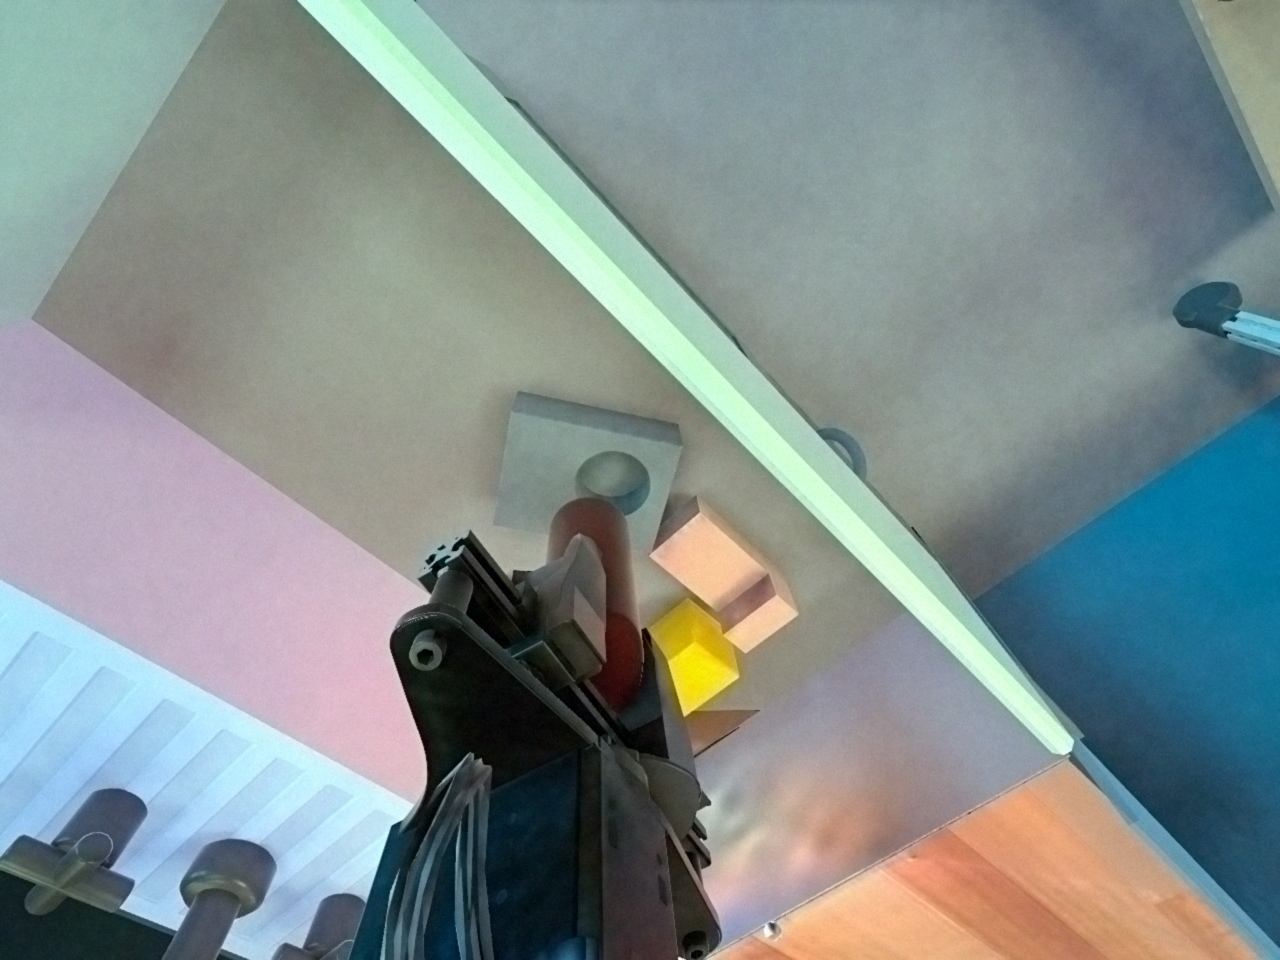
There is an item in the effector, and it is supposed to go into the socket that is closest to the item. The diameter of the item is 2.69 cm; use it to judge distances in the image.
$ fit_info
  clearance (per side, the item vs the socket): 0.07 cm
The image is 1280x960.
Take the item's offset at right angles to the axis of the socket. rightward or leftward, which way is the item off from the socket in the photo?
leftward
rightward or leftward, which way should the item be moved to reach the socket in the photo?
rightward
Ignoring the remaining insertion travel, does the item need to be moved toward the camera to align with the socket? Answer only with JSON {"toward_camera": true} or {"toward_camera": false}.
{"toward_camera": true}
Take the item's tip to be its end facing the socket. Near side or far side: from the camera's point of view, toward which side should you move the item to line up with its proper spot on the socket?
Near side
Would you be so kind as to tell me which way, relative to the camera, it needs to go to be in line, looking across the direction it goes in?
Toward the camera
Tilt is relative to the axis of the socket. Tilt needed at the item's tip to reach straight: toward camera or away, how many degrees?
Toward, 4°
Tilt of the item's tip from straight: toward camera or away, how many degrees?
Away, 4°
